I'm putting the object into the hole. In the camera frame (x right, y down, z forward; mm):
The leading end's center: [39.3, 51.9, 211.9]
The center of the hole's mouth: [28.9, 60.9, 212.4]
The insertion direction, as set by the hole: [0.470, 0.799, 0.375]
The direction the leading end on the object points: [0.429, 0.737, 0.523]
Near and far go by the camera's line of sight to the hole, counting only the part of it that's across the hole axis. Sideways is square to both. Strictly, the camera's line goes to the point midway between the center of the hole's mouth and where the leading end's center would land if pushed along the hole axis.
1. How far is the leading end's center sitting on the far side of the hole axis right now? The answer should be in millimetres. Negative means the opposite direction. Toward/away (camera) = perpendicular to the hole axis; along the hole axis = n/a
0
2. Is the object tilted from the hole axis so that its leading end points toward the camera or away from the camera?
away
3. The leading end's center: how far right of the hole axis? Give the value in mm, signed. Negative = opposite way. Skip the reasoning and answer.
14
